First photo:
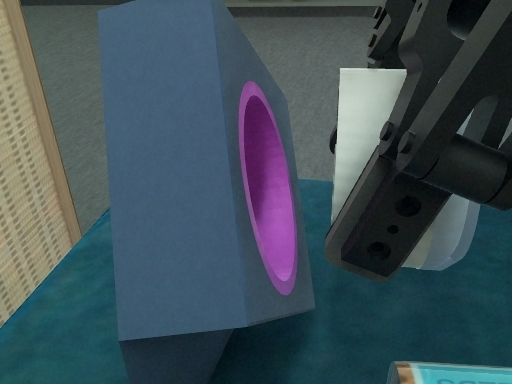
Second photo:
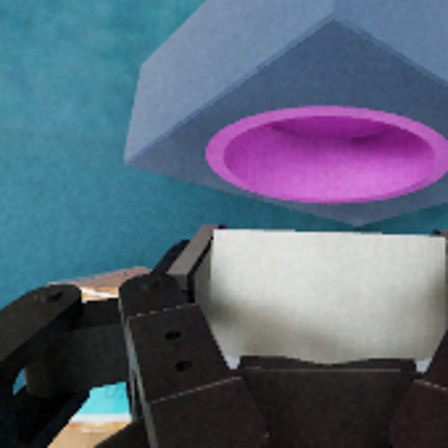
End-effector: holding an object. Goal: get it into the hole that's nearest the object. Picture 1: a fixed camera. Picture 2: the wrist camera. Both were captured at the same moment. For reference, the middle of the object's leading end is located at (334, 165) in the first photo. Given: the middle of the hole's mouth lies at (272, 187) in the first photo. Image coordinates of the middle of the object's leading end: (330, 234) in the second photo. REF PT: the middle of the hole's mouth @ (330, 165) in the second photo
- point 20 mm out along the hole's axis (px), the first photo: (328, 177)
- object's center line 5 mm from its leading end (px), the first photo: (349, 166)
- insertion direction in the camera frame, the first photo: [-0.96, 0.16, 0.24]
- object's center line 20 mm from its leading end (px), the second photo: (328, 306)
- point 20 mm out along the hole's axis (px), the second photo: (329, 227)
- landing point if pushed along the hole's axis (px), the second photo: (331, 160)
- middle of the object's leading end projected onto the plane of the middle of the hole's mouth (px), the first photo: (269, 177)
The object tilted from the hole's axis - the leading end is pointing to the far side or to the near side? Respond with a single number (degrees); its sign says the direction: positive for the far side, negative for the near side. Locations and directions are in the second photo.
-14
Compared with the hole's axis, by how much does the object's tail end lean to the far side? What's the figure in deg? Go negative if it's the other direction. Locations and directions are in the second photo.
14
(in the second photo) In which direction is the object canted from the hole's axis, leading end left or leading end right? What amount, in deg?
1° right
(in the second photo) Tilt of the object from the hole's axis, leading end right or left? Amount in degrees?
1° right
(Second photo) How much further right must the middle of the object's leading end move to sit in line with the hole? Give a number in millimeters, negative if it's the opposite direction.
-0.4
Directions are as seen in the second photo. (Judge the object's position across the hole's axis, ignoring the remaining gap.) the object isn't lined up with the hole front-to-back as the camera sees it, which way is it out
forward, toward the camera
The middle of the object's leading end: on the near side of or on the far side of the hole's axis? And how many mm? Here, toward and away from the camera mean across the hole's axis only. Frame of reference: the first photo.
1.6 mm to the near side
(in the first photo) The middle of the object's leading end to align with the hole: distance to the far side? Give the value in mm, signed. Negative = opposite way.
1.6
